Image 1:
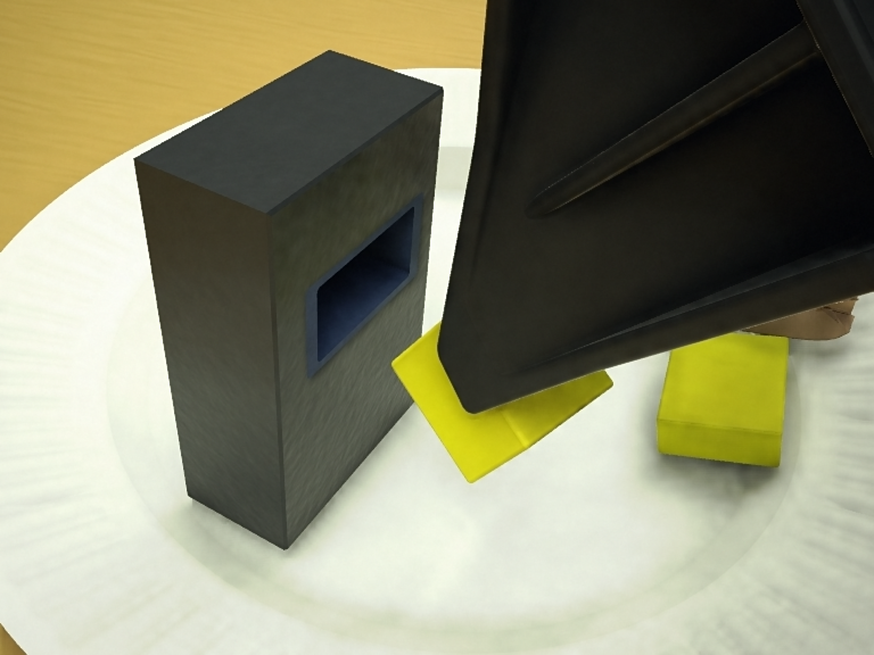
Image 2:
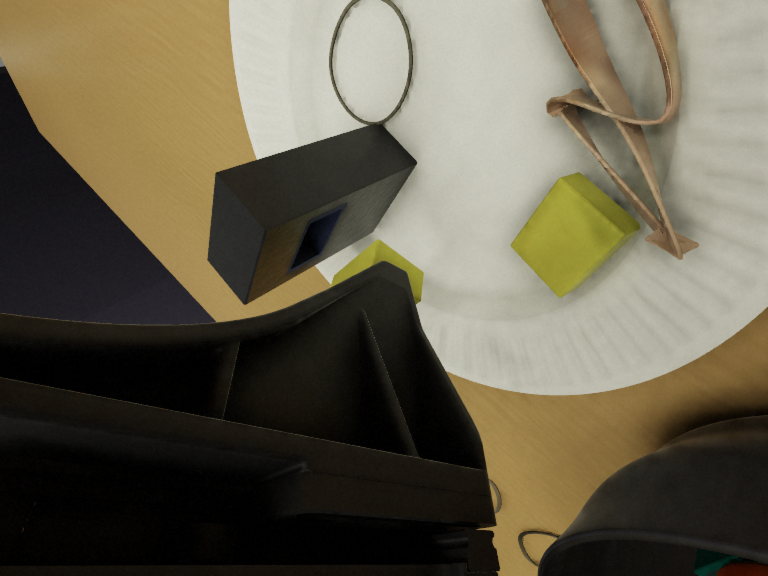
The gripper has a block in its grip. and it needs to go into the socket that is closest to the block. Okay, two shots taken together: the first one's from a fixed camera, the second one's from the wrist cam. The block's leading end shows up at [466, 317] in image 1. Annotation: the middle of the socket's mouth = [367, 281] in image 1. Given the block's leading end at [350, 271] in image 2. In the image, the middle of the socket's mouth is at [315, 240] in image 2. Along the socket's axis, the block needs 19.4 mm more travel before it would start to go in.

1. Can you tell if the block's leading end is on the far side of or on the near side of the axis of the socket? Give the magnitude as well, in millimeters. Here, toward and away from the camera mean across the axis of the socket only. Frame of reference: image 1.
3 mm to the far side
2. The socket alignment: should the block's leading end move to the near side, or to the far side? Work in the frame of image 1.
near side
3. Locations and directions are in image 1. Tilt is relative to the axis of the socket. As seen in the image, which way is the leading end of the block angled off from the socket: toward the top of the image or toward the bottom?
top
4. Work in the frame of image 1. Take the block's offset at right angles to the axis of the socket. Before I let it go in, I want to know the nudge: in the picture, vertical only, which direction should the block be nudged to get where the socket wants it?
Down
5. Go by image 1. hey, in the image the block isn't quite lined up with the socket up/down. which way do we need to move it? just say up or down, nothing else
down
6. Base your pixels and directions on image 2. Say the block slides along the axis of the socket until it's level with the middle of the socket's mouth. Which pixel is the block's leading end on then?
[319, 235]
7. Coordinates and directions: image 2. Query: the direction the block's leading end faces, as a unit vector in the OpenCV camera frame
[-0.76, -0.51, -0.41]
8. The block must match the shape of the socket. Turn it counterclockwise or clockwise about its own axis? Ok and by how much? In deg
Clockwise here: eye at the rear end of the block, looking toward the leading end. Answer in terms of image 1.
10 degrees counterclockwise
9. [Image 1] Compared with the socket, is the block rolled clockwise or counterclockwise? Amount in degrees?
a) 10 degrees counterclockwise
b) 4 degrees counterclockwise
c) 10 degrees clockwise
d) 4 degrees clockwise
c
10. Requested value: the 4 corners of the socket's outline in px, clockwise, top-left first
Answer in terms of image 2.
[309, 223], [342, 208], [320, 253], [290, 269]
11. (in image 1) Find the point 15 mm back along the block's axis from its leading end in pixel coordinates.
[513, 386]
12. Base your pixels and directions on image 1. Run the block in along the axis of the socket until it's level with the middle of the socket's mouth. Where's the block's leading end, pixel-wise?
[375, 278]
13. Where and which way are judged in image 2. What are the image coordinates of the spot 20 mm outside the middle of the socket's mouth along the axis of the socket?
[347, 277]
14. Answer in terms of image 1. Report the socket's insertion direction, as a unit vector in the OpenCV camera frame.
[-0.87, -0.37, 0.33]
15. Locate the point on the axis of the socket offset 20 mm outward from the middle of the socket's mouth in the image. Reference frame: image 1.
[462, 322]
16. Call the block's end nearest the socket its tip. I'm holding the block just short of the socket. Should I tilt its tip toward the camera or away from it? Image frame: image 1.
Away from the camera.
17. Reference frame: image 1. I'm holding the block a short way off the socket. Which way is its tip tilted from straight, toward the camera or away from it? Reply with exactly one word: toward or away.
toward
